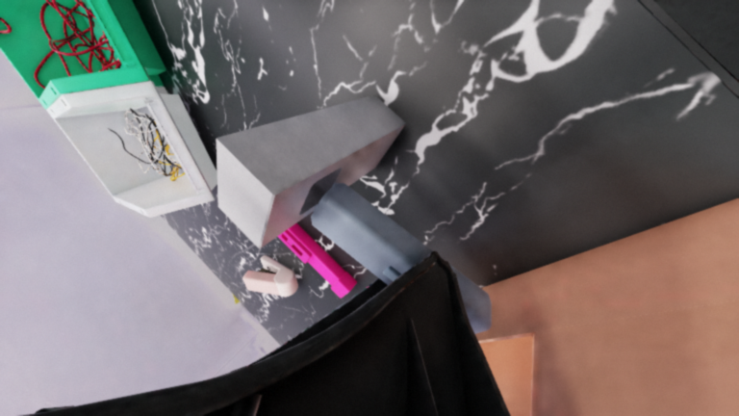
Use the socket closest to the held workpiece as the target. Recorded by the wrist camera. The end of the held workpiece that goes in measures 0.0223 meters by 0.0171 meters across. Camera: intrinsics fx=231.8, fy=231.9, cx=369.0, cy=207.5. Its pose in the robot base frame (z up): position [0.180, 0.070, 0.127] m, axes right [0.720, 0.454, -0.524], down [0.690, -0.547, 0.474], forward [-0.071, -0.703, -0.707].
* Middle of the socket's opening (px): x=320, y=192
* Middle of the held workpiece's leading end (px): x=323, y=200
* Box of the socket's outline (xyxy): [297, 165, 343, 217]
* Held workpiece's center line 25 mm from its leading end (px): x=364, y=232
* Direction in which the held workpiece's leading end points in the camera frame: [-0.79, -0.62, -0.04]
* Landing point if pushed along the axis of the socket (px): x=321, y=198
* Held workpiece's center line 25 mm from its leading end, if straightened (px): x=361, y=236
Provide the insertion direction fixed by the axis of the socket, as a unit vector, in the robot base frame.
[-1.00, 0.00, 0.00]
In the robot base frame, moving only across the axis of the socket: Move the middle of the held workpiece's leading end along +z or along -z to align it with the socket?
+z
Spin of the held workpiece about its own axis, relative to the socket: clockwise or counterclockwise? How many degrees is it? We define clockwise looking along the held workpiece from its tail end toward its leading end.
4.1° clockwise
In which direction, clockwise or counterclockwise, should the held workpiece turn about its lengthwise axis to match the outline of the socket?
Counterclockwise
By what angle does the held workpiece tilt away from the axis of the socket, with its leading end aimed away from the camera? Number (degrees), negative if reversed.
-5.5
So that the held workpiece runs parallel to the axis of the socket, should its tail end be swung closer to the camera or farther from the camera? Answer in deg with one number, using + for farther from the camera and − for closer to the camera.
-5.5
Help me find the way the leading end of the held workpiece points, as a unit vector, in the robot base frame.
[-0.99, 0.01, 0.14]
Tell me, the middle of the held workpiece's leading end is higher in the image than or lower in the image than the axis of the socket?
Lower
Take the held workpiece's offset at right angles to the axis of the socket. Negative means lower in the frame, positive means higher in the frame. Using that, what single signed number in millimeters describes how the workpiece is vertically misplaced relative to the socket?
-1.6 mm
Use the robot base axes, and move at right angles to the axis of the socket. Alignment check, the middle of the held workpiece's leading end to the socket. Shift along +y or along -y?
+y
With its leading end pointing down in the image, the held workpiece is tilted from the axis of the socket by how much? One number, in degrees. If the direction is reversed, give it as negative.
6.2
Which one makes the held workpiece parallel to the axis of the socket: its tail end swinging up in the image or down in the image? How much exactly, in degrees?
6.2° down
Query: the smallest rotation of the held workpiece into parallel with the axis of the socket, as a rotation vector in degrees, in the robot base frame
[0, -8, 0]
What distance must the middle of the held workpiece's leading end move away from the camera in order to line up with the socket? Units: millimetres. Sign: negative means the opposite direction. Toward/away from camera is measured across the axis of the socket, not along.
-10.3
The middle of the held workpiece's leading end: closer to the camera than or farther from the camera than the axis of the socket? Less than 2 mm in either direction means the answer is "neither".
Farther
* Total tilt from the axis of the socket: 8.3°
